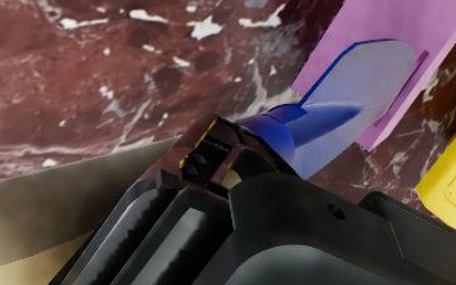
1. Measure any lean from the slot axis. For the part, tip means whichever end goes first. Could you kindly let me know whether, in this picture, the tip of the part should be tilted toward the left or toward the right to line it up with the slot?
The tip should be tilted toward the right.
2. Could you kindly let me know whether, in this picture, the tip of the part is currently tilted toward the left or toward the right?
The tip is tilted toward the left.
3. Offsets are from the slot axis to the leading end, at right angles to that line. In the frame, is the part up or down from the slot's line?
It's down from the line in the frame.
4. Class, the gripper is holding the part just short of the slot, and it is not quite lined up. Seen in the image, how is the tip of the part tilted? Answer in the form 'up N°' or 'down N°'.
down 11.0°
